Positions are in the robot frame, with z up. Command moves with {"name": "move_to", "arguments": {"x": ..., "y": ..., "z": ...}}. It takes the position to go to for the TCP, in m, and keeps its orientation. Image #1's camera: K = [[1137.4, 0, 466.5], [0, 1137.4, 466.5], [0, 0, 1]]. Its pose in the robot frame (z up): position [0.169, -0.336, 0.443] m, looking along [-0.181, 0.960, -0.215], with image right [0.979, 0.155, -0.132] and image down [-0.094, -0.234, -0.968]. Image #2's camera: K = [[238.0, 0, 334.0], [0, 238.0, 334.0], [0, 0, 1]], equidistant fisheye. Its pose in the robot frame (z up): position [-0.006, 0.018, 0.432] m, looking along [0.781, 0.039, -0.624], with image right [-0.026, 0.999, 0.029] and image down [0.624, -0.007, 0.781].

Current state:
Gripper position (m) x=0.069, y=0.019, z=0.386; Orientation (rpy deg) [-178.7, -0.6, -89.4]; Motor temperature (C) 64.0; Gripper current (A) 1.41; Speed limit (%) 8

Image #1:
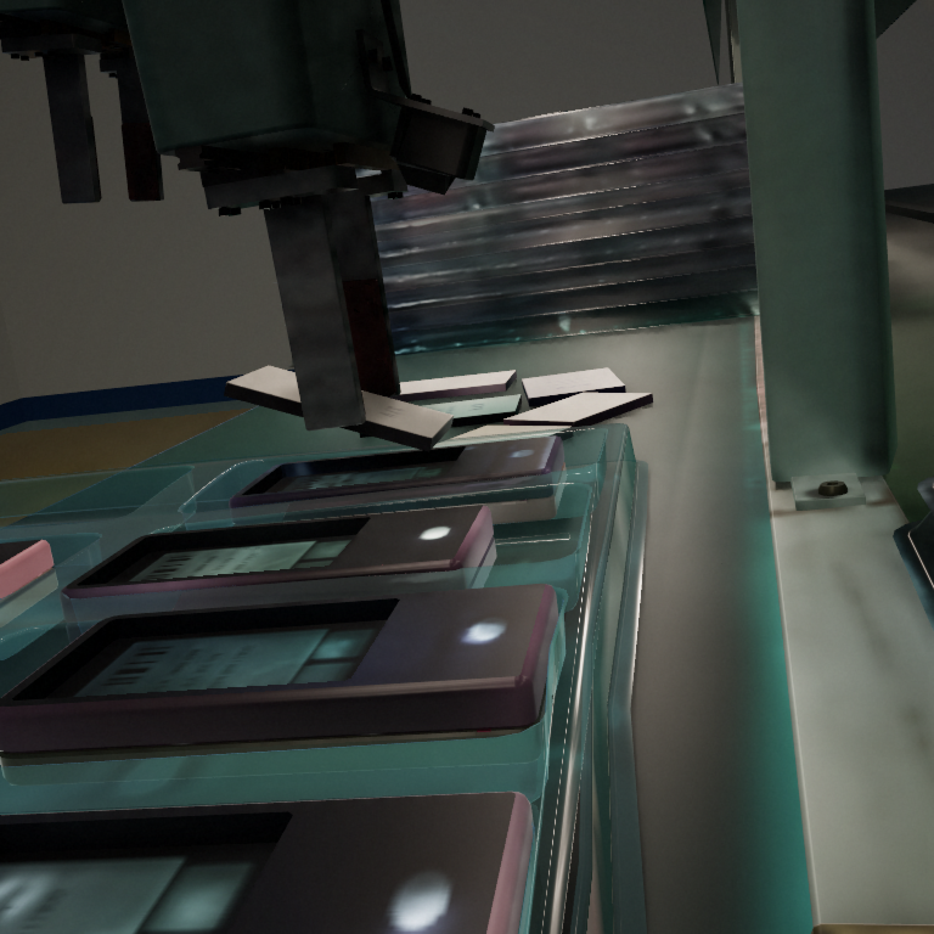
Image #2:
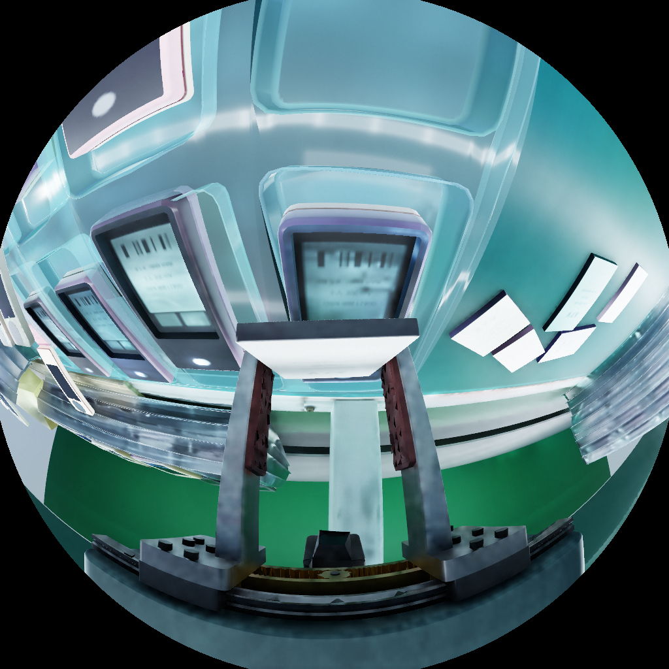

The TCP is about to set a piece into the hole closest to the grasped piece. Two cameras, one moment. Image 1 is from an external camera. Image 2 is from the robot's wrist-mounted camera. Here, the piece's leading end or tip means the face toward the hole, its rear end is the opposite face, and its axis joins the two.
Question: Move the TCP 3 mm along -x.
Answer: {"name": "move_to", "arguments": {"x": 0.066, "y": 0.019, "z": 0.386}}

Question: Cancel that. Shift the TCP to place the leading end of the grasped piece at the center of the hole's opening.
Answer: {"name": "move_to", "arguments": {"x": 0.068, "y": 0.029, "z": 0.364}}
